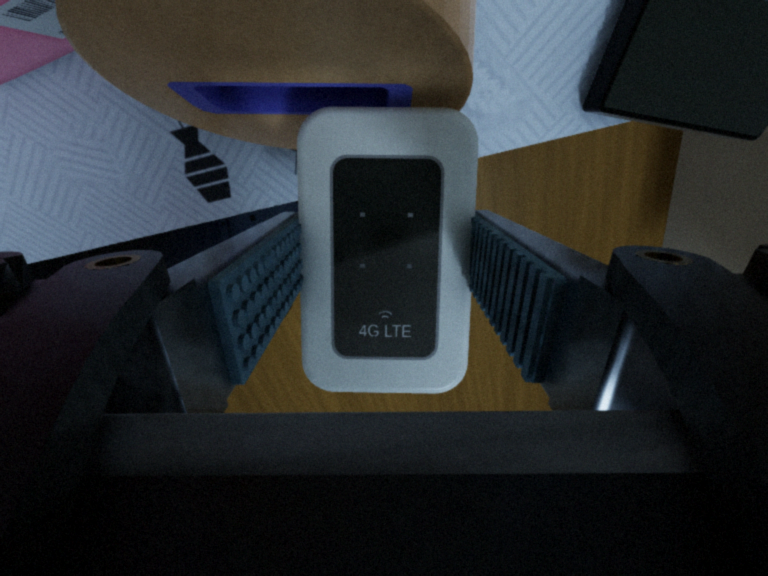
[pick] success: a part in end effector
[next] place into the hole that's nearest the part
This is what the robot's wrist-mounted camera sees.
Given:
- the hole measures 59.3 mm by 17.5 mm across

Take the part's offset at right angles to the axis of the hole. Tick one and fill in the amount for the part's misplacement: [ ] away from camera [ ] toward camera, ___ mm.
Toward camera, 4.3 mm
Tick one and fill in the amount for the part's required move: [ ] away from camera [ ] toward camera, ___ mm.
Away from camera, 4.3 mm
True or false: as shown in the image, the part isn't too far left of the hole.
True
